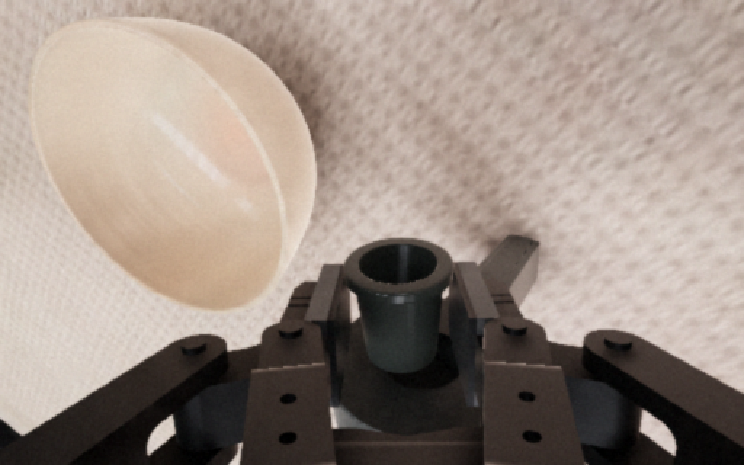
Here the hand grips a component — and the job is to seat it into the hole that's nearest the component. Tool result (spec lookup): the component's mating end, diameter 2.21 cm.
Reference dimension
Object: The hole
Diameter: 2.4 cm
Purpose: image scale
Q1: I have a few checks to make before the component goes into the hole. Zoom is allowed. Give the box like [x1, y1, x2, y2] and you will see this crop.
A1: [320, 235, 550, 465]
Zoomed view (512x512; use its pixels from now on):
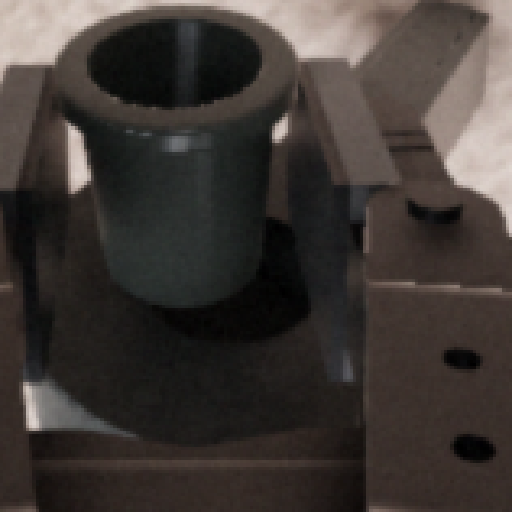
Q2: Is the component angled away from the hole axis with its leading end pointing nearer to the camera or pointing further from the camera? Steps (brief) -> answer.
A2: If it were straight, the component would be seen about 46° from end-on
It's seen about 50° from end-on
Its back end leans 50 - 46 = 4° further from the camera, so its leading end points nearer to the camera
So: Nearer
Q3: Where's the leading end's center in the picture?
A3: [183, 259]
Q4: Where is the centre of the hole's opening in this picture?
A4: [232, 273]
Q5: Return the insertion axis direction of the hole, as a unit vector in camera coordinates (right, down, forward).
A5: [0.09, 0.85, 0.53]
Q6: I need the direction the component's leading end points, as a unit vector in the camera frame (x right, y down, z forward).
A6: [0.06, 0.89, 0.46]
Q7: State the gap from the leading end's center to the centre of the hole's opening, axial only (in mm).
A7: 3.0 mm
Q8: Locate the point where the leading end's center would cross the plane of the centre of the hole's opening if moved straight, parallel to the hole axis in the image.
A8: [184, 276]
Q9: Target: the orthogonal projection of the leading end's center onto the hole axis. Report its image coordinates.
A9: [231, 256]
